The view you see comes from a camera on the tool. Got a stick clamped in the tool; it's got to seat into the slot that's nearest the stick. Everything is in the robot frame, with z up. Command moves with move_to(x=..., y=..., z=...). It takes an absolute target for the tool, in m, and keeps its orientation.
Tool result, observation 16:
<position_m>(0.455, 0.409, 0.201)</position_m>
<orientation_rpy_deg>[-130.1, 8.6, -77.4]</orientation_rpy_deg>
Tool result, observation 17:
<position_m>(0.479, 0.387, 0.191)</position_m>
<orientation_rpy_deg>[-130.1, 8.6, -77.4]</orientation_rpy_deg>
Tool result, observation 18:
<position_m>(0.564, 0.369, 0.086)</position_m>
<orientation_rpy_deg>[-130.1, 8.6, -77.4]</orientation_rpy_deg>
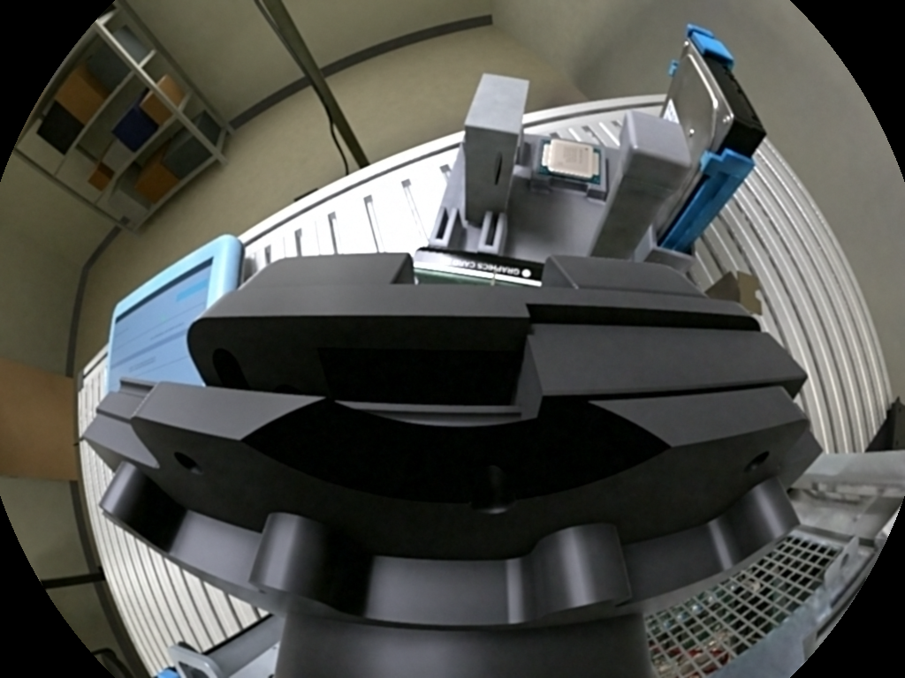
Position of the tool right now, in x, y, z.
(0.564, 0.369, 0.086)

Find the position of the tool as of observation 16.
(0.455, 0.409, 0.201)
